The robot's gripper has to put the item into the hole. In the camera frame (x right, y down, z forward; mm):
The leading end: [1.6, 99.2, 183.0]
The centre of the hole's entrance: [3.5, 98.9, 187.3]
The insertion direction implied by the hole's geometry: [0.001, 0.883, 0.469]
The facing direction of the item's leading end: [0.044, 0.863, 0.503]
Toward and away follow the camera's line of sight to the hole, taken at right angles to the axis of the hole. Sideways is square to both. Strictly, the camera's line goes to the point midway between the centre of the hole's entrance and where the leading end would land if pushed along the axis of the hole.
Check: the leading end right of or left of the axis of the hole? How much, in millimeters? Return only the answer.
left, 2 mm
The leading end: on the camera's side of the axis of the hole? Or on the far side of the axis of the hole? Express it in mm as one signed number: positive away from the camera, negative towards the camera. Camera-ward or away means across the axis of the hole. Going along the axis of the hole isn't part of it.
-4
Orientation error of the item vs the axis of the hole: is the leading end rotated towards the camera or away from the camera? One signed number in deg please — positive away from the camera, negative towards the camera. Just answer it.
2
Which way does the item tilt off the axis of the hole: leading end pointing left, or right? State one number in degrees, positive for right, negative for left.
2
